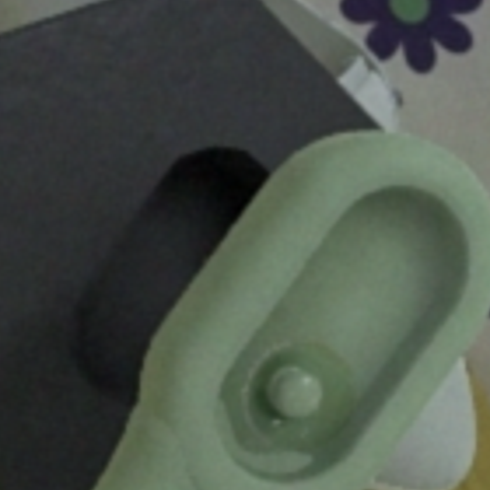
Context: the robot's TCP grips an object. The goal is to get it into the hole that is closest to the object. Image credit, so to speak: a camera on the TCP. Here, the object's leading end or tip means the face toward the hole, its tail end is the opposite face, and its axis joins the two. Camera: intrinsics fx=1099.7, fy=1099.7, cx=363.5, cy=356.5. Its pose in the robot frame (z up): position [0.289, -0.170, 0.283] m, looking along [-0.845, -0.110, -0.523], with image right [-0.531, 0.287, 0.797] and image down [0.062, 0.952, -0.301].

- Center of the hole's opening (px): (185, 277)
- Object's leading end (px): (270, 298)
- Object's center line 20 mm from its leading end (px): (303, 315)
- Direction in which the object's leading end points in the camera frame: [-0.35, -0.20, 0.92]
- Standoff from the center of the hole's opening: 27.7 mm
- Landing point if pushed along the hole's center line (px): (204, 285)

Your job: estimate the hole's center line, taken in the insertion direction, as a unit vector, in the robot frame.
[-0.40, -0.38, -0.83]

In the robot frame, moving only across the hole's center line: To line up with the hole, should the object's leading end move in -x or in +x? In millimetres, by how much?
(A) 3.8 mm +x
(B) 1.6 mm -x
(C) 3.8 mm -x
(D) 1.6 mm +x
A

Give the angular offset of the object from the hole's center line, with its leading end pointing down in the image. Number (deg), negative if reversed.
-5

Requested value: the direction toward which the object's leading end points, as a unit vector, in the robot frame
[-0.60, -0.39, -0.70]

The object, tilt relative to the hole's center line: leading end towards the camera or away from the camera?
Away

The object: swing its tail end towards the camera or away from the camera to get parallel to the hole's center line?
Away

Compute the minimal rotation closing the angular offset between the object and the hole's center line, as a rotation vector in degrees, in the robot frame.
[3, -13, 4]

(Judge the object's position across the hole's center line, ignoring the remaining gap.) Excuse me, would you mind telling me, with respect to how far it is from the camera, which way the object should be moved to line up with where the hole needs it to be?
Nearer the camera

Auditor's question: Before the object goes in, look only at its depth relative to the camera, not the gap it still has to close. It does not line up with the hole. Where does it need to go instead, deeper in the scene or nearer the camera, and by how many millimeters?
Nearer the camera, 4.3 mm
